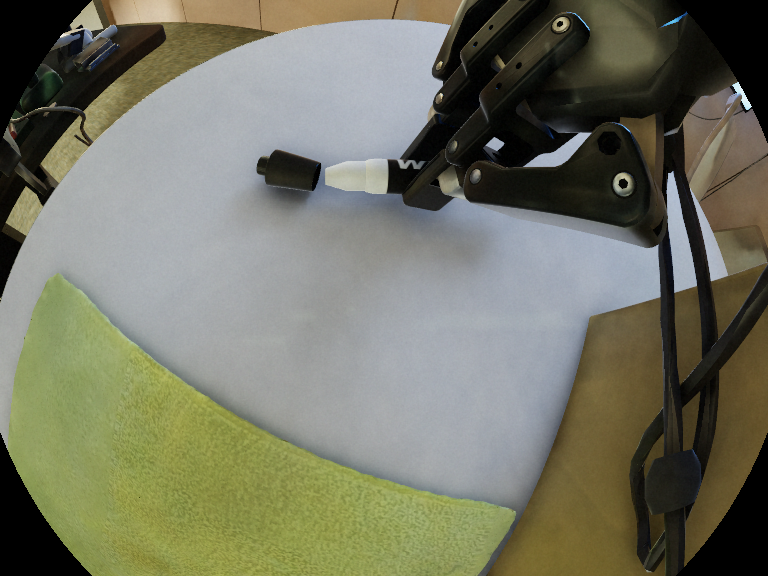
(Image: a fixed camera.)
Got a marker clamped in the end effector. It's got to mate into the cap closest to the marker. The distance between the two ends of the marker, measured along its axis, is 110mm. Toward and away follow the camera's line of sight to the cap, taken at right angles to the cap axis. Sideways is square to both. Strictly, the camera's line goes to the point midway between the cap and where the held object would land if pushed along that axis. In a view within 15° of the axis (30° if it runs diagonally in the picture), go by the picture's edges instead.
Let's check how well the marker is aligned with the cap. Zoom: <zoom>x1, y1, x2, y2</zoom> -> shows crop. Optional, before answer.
<zoom>290, 90, 450, 250</zoom>
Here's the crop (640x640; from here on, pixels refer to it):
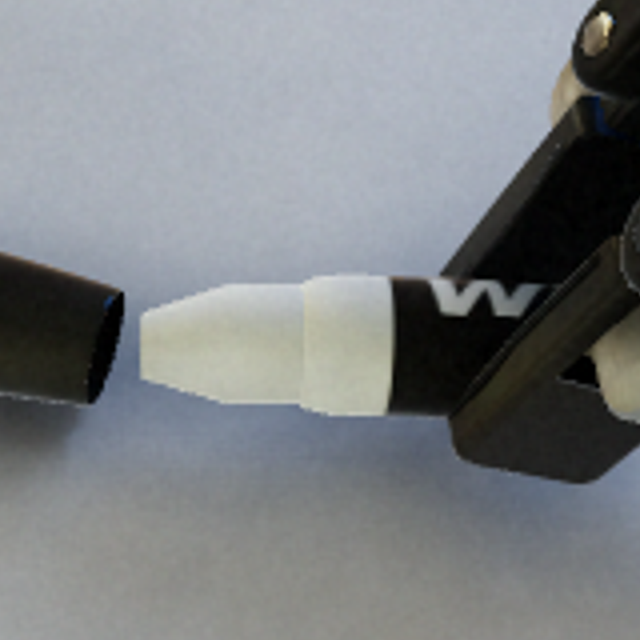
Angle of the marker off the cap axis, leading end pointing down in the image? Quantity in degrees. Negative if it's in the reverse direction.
15
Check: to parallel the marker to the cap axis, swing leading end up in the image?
Yes
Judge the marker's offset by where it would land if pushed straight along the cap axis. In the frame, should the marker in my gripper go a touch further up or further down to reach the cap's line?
down
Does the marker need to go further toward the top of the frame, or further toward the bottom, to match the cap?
Further toward the bottom
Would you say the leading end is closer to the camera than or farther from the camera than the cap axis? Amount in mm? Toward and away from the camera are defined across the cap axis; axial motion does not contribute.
Hard to tell from this view: probably between 7.0 mm closer and 4.0 mm farther. A closer look or another angle would help.
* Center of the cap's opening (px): (103, 347)
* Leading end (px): (143, 345)
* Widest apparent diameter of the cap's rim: 118 px
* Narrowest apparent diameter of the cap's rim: 22 px
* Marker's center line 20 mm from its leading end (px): (311, 344)
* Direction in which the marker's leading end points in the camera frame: [-0.99, 0.02, -0.12]
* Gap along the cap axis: 5.3 mm
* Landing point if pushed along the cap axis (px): (100, 335)
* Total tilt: 16°
